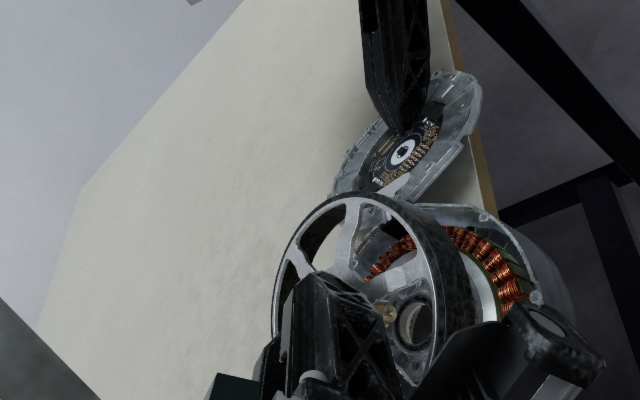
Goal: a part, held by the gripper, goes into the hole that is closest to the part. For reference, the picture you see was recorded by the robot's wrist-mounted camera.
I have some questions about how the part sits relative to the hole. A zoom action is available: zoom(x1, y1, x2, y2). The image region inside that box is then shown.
zoom(340, 240, 480, 380)
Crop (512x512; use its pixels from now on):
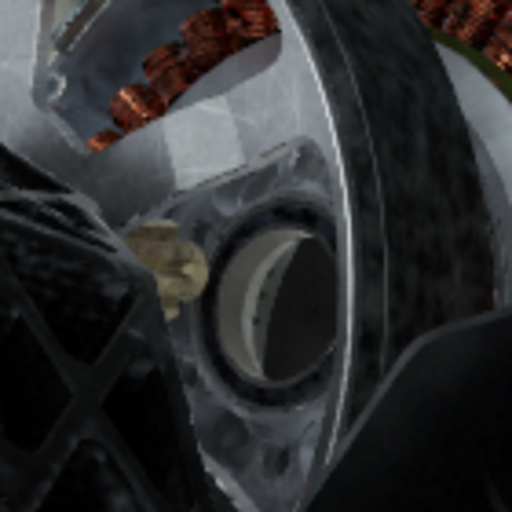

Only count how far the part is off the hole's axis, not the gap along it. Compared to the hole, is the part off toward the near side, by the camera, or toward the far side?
Toward the far side, 10.8 mm.

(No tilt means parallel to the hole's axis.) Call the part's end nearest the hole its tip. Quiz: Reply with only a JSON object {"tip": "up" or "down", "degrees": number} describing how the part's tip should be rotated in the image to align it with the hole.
{"tip": "down", "degrees": 10.5}

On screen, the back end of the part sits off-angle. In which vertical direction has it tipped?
Down

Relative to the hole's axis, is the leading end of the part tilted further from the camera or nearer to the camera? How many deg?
Further, 3.0°
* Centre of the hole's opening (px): (276, 303)
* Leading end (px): (185, 270)
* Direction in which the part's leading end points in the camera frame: [0.76, 0.18, 0.63]
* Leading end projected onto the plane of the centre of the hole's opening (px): (200, 275)
